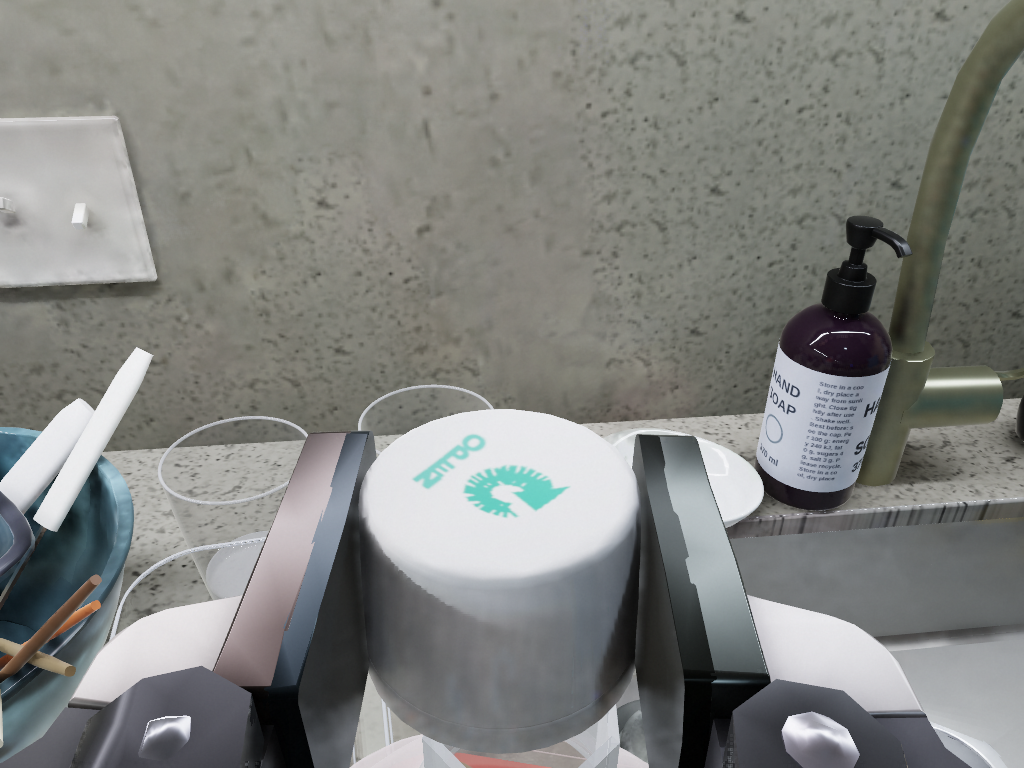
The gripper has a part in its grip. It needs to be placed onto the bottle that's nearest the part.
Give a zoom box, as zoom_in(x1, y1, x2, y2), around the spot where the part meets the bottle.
zoom_in(210, 268, 710, 768)
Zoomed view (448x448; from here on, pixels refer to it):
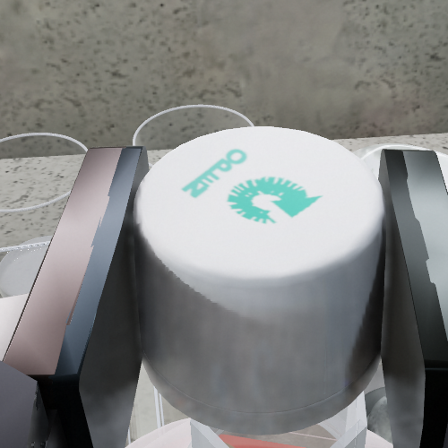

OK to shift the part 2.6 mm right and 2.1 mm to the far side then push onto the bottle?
Yes. It's already straight, so go ahead.
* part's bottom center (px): [261, 327]
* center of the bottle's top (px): [279, 392]
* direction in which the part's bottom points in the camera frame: [0.00, 0.86, 0.52]
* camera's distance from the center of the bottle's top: 11.7 cm
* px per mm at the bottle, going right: 6.7
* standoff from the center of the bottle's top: 16.3 mm
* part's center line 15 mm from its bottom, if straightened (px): [261, 243]
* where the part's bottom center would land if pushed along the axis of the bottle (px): [261, 404]
